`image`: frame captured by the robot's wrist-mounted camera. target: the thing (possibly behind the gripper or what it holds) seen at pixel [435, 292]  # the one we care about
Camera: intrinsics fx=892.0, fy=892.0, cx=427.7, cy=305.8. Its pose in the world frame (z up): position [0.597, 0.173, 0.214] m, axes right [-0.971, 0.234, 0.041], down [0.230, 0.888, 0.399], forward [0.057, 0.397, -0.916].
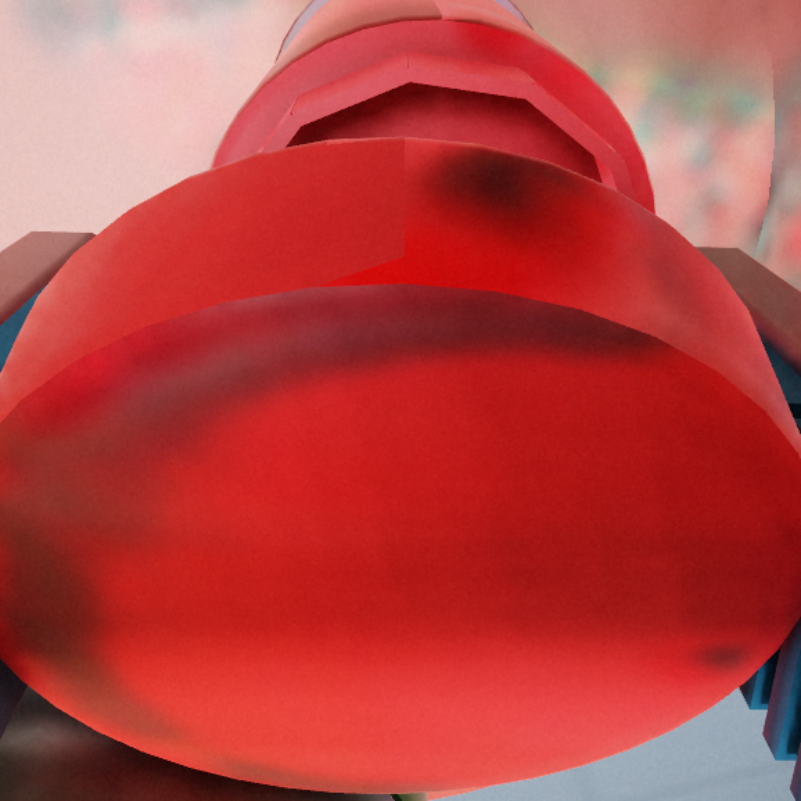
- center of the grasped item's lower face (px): x=394, y=454
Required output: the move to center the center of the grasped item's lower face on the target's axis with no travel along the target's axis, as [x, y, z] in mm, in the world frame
[-3.9, 0.8, 0.0]
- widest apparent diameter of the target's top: 440 px
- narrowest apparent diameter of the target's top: 405 px
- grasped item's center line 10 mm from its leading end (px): x=393, y=588
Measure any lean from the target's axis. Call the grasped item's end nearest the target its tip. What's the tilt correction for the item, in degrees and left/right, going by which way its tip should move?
2° left
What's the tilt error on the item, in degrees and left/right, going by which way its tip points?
2° right
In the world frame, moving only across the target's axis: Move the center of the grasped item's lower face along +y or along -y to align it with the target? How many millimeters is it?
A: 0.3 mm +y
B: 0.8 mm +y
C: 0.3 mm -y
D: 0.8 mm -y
B
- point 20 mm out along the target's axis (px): x=448, y=397
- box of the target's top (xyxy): [214, 68, 651, 475]
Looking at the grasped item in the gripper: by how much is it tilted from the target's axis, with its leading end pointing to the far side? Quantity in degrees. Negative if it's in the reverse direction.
-15
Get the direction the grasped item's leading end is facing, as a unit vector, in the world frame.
[-0.08, -0.26, -0.96]
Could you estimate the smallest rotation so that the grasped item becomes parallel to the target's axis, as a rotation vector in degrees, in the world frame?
[15, -5, 0]
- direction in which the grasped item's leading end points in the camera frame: [-0.02, -0.63, 0.78]
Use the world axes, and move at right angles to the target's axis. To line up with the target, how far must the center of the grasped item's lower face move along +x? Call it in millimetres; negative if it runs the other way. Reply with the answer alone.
-3.9
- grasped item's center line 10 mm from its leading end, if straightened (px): x=395, y=554
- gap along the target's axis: 27.0 mm
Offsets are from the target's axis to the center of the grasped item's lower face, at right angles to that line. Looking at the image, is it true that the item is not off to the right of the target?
Yes
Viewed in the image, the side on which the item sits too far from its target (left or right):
Left
